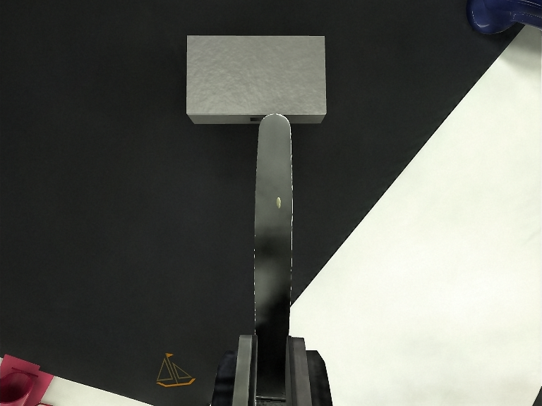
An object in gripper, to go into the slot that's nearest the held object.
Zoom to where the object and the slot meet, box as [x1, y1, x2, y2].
[210, 80, 350, 220]
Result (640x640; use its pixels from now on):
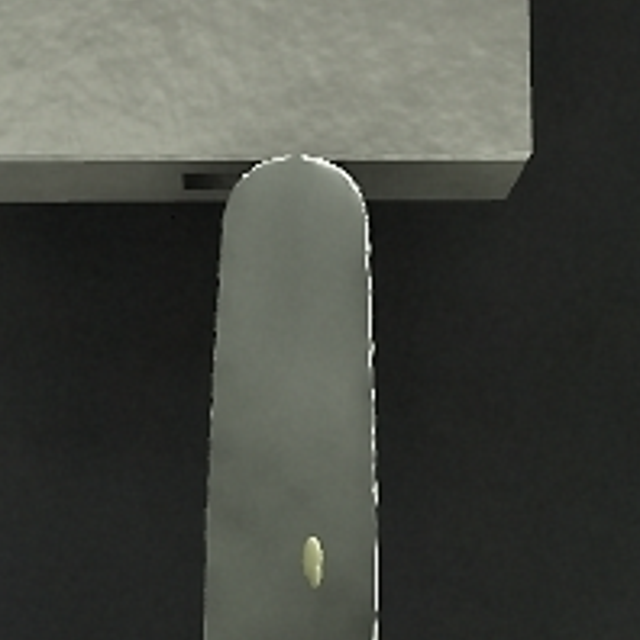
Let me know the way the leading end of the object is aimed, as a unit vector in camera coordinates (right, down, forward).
[0.01, -1.00, -0.04]
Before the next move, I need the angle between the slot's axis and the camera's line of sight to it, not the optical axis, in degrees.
70°
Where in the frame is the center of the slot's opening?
[264, 181]
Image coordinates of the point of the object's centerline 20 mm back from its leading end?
[295, 395]
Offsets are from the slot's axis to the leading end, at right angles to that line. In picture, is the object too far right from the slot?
Yes
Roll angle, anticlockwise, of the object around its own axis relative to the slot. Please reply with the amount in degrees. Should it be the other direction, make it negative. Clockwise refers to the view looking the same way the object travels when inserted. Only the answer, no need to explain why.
6
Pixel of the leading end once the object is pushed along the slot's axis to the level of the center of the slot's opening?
[296, 148]
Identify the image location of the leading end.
[296, 161]
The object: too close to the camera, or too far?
Too close
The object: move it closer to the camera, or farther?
Farther
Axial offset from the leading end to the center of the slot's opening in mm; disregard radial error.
1.2 mm
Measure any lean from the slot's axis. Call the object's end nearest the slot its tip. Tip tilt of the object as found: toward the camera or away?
As found, the tip is tilted 6° toward the camera.
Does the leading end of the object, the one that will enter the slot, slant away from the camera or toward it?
toward
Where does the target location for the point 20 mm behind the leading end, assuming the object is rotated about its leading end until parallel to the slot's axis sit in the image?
[299, 392]
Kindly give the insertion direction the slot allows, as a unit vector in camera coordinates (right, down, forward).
[-0.01, -1.00, 0.06]
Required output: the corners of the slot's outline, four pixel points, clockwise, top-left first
[180, 172], [348, 172], [344, 189], [183, 190]
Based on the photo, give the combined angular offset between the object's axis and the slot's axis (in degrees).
6°
